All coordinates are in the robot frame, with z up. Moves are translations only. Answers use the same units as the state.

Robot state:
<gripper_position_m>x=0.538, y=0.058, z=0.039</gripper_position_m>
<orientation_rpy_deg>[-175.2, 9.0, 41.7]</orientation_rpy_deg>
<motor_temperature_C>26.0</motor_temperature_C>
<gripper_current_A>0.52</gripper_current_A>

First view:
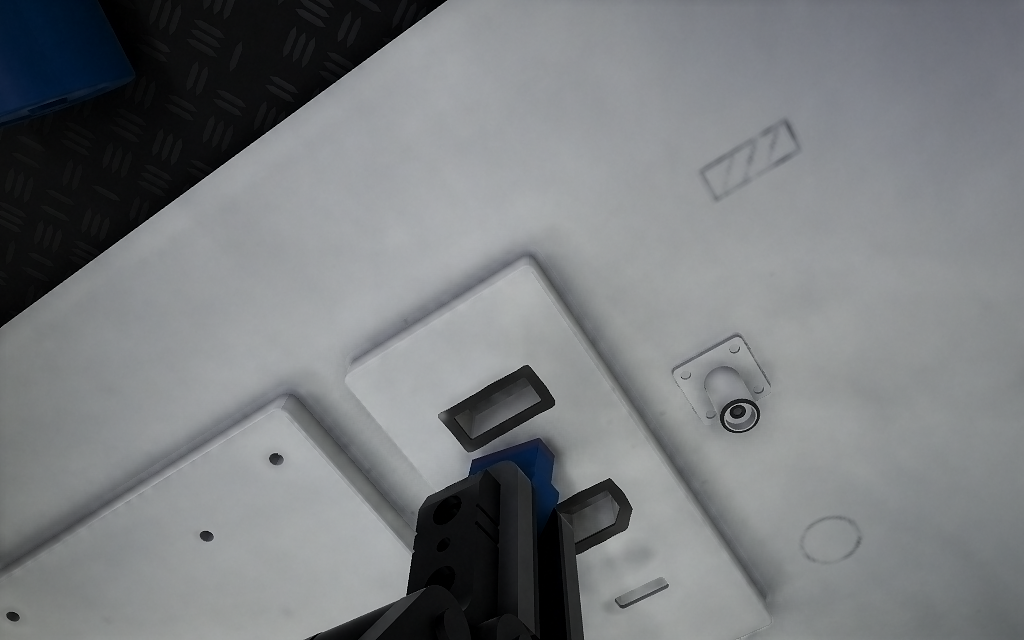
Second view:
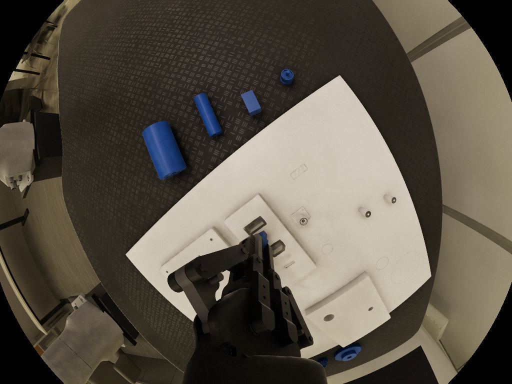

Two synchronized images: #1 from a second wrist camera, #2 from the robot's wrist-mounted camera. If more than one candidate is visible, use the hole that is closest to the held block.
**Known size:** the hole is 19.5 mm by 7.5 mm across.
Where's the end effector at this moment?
x=0.538, y=0.058, z=0.039
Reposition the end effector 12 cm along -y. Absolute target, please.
x=0.538, y=-0.062, z=0.039
